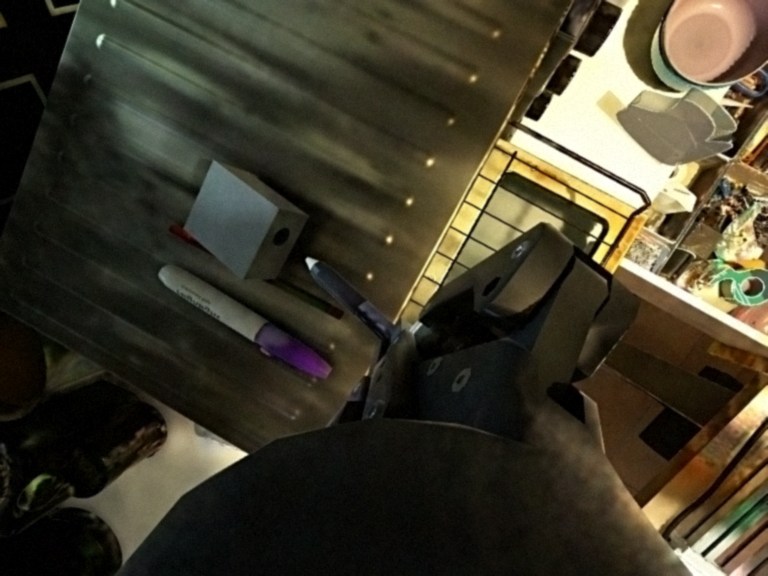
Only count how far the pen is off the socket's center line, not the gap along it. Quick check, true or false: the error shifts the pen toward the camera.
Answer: False
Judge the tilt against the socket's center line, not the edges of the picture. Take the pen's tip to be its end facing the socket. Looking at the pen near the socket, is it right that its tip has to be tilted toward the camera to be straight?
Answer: Yes
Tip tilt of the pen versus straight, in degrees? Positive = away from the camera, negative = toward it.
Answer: +2°
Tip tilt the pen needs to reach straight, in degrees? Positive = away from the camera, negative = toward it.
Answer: -2°
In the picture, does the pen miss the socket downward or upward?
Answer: It misses downward in the picture.
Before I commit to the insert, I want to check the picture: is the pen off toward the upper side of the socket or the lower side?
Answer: It's off toward the lower side in the picture.
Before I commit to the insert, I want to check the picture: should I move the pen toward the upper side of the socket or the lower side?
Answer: Move it toward the upper side in the picture.
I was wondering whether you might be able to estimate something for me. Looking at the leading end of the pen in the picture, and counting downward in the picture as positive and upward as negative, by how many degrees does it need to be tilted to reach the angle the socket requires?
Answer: +4°
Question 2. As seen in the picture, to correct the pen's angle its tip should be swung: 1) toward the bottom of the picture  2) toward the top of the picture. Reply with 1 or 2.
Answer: 1
